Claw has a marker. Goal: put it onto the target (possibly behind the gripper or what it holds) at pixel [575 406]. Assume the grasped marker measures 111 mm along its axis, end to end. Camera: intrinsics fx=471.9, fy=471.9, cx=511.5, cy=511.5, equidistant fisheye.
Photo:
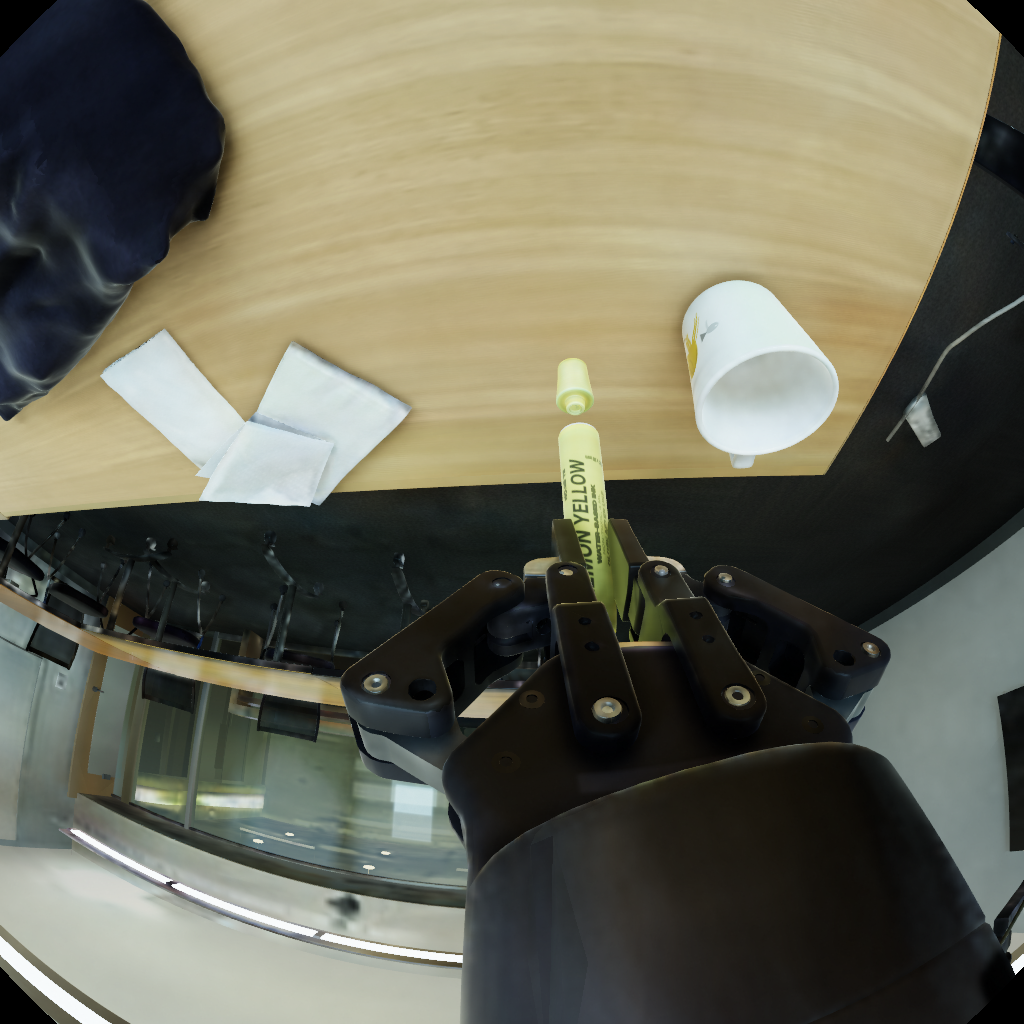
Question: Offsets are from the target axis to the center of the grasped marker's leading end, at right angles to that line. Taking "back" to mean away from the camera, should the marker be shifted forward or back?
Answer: back
